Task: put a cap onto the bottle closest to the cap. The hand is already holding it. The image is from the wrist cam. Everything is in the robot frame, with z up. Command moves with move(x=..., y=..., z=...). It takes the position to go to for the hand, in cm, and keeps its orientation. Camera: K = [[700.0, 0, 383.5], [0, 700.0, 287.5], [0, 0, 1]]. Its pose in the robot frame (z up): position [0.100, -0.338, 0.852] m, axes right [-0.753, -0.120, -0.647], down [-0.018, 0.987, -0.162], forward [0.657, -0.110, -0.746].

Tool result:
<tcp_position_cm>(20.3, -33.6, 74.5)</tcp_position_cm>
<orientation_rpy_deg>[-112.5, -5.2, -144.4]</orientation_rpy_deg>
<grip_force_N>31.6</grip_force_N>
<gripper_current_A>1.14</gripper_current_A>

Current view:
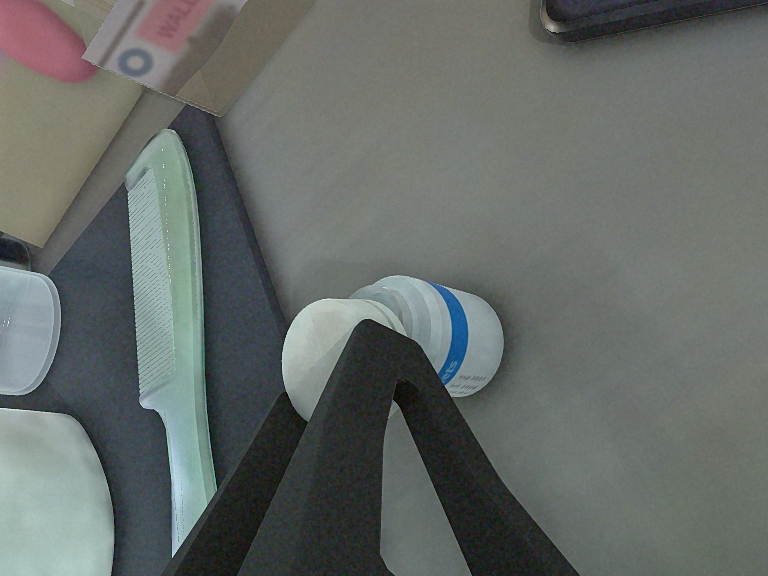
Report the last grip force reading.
31.6 N
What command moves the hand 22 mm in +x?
move(x=22.5, y=-33.6, z=74.5)
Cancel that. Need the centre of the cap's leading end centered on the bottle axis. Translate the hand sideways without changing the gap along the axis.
move(x=21.1, y=-34.4, z=74.5)
